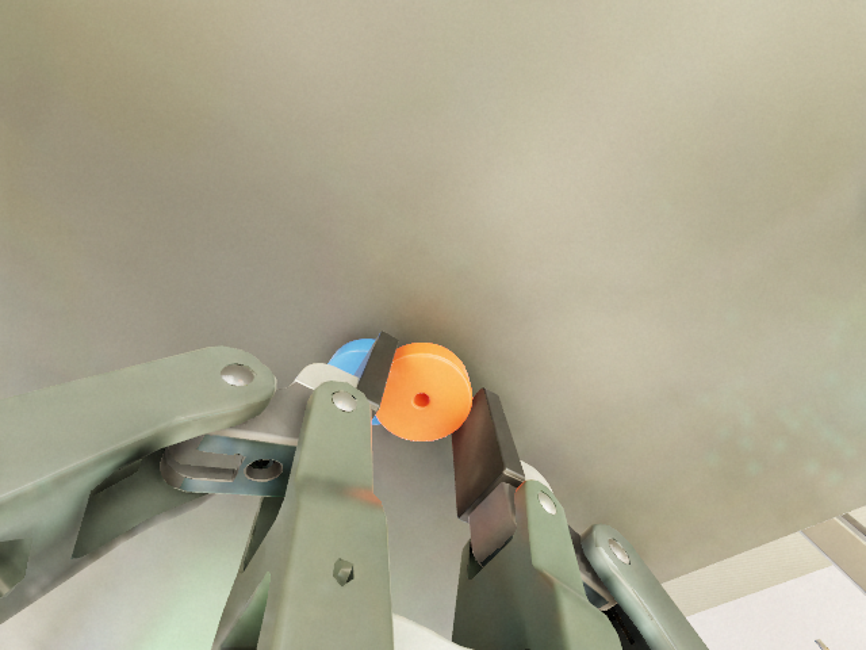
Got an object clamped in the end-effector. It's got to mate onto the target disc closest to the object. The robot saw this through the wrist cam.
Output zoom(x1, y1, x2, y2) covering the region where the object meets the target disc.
zoom(290, 200, 630, 540)
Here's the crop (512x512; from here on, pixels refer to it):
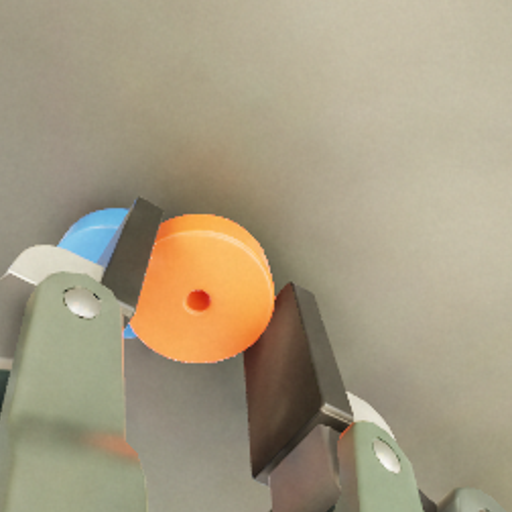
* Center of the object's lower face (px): (199, 278)
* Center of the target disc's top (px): (116, 286)
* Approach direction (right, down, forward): [0.02, -0.40, 0.91]
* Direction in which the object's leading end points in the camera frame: [-0.01, -0.36, 0.93]
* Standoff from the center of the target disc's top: 2.0 mm
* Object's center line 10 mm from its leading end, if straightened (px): (196, 304)
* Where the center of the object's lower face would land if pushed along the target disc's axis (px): (199, 273)
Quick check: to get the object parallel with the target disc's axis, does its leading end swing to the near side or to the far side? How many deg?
Near side, 3°
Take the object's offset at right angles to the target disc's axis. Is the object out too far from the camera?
No
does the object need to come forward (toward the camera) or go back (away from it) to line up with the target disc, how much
back, 9.0 mm
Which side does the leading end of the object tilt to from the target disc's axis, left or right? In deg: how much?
Left, 1°
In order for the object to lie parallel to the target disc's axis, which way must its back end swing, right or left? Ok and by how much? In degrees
Left, 1°
